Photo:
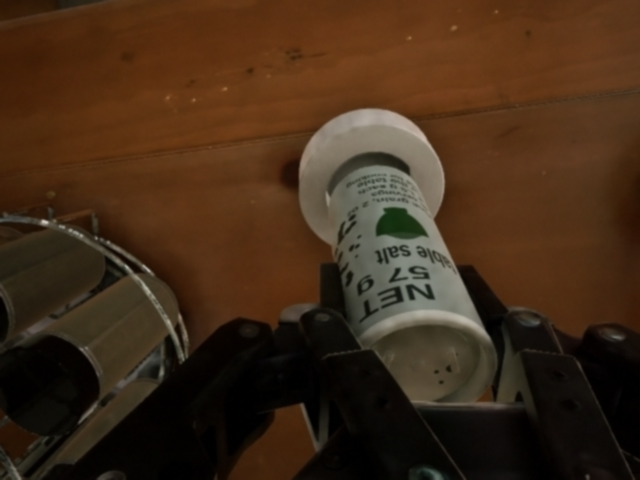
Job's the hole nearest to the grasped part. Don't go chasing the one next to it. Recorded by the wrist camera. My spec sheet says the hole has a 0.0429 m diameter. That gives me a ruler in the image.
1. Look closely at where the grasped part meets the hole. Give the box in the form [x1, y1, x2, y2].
[180, 50, 570, 440]
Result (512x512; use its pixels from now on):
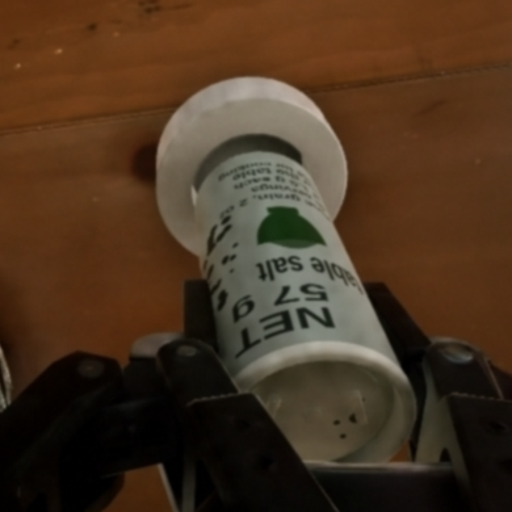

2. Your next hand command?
Shift the grasped part 1.8 mm to the far side. Then guide it straight in.
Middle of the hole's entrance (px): (251, 189)
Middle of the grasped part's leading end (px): (255, 206)
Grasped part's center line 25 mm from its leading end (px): (265, 246)
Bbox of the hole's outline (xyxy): [191, 133, 311, 240]
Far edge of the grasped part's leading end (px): (268, 255)
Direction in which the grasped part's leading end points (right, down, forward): [-0.03, -0.53, 0.85]
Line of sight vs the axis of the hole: 28 degrees
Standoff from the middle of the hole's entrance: 15.8 mm
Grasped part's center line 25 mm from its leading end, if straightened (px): (266, 246)
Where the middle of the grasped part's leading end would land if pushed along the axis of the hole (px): (249, 185)
